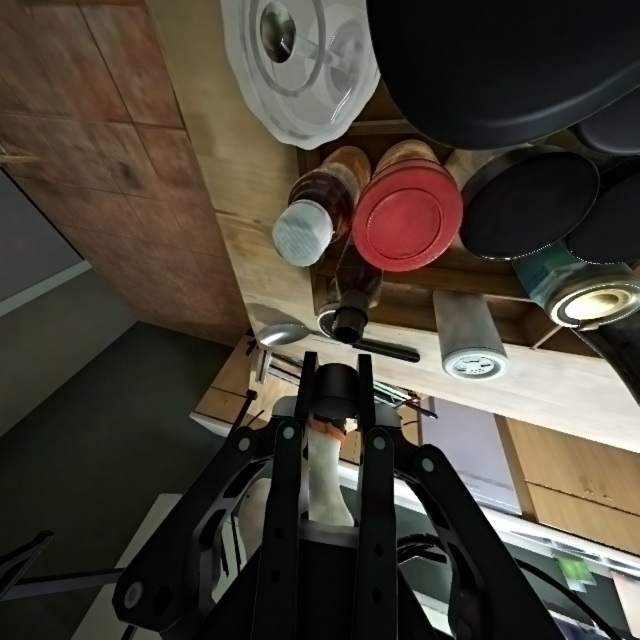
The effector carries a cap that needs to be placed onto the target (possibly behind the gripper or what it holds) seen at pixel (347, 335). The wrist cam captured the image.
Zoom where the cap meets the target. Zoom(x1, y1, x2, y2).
zoom(260, 320, 410, 470)
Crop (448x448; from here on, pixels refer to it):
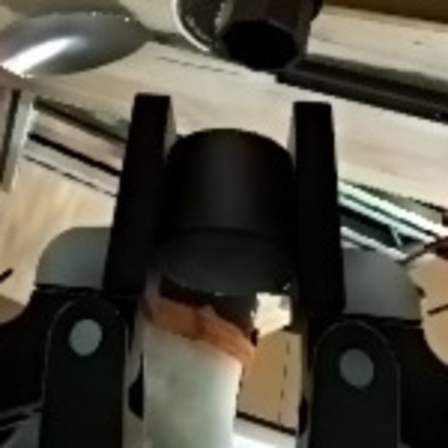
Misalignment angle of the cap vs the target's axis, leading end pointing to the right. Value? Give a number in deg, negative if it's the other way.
-8.9
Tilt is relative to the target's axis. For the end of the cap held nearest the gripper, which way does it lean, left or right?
right
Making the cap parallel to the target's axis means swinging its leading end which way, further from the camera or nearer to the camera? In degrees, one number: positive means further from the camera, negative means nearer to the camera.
-5.3
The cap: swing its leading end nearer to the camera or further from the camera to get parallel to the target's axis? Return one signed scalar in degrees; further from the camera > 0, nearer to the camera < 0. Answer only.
-5.3
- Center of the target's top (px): (260, 45)
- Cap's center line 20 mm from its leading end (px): (224, 265)
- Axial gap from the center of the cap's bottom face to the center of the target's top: 32.2 mm
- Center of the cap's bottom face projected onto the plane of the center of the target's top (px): (259, 44)
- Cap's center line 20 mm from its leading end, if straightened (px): (206, 265)
